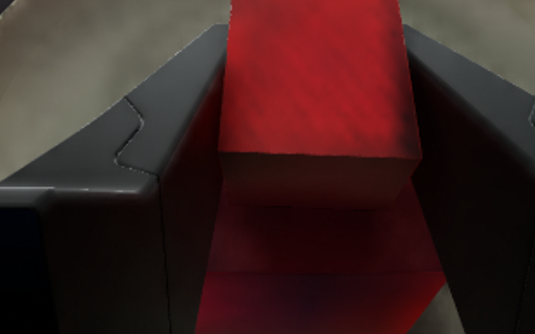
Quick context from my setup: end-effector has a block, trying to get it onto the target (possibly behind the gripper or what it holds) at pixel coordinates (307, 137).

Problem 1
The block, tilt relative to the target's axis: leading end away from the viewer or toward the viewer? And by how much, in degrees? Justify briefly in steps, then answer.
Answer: Leading end at (307, 128)
20 mm back along its center line: (313, 86)
If it were straight, that would be at (315, 74)
The difference has a component of 11.7 px toward the viewer
At about 4.89 px/mm, that's 11.7 / 4.89 = 2.4 mm
Its rear end leans asin(2.4 / 20) = 7° that way, so its leading end points away from the viewer
So: 7° away
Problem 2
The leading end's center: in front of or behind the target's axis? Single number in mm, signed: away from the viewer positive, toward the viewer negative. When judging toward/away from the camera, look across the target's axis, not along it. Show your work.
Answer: Leading end at (307, 128), target at (307, 137)
Gap along the axis ≈ 4.3 mm
Pushed straight on, it lands at (305, 138)
Its miss has a component of 1.6 px toward the viewer
Scale that way ≈ 4.52 px/mm
Offset = 1.6 / 4.52 = 0.4 mm
So: -0.4
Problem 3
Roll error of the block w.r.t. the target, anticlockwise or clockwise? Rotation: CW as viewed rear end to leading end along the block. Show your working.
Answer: Across its leading end, its midline runs from (234, 126) to (380, 131)
Matched to the target, that would run from (234, 129) to (379, 128)
So it's rolled about 2° clockwise
So: clockwise
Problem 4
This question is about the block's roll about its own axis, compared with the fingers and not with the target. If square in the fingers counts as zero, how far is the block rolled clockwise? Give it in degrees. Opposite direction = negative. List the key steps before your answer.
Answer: Across its leading end, its midline runs from (234, 126) to (380, 131)
Square in the fingers, that would run from (234, 128) to (379, 128)
So it's rolled about 2° clockwise
So: 2
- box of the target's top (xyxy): [175, 38, 456, 275]
